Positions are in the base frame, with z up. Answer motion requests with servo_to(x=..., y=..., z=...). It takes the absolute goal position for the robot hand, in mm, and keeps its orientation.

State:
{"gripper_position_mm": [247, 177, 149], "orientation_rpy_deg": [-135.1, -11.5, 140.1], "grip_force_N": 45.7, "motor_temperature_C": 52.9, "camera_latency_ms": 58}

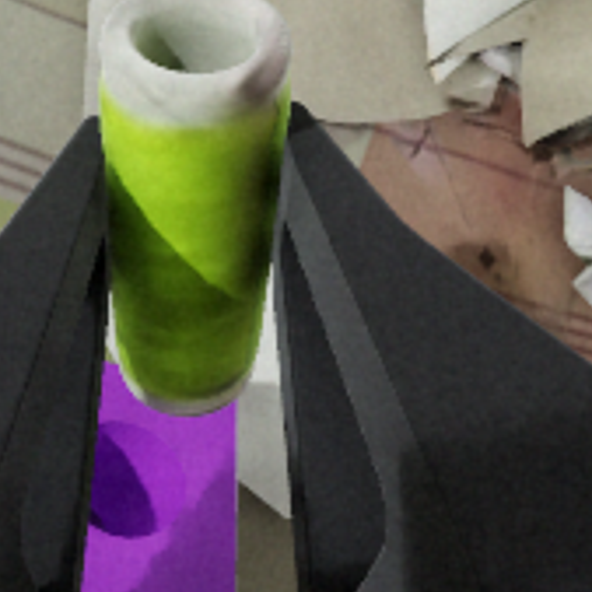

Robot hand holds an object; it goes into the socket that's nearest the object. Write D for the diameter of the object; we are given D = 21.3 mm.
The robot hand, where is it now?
[247, 177, 149]

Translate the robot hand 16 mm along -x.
servo_to(x=231, y=177, z=149)
